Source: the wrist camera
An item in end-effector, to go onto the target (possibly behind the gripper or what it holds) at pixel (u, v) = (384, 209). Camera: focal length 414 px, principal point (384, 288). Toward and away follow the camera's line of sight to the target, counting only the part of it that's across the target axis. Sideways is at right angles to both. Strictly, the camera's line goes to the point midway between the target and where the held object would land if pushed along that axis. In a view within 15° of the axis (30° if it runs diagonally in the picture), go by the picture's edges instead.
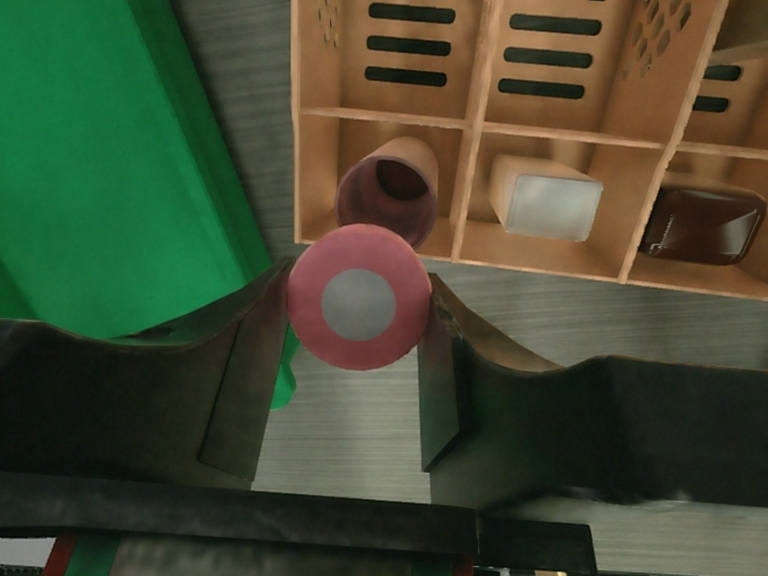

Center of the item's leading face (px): (362, 287)
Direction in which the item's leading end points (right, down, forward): [-0.01, -0.21, 0.98]
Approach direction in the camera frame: [0.12, -0.40, 0.91]
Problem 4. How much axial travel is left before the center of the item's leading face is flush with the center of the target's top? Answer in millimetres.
Hard to tell from nearly end-on: probably 27 to 45 mm. A side view would help.
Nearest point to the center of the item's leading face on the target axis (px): (373, 230)
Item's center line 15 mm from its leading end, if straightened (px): (354, 306)
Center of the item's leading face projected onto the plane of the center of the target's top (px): (375, 258)
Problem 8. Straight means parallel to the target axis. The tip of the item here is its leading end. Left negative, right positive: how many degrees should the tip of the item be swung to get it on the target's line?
2°
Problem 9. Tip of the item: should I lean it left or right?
Right.
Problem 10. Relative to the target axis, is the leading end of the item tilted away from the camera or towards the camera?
Away
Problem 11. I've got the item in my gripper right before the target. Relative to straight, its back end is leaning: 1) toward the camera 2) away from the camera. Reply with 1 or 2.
1
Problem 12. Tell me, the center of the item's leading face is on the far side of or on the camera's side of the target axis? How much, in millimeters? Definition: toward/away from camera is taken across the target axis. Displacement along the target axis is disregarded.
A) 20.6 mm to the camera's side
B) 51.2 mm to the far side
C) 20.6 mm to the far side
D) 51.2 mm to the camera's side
C
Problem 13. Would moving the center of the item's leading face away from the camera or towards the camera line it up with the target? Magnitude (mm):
20.6 mm towards
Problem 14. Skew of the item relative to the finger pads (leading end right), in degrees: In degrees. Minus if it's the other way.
0
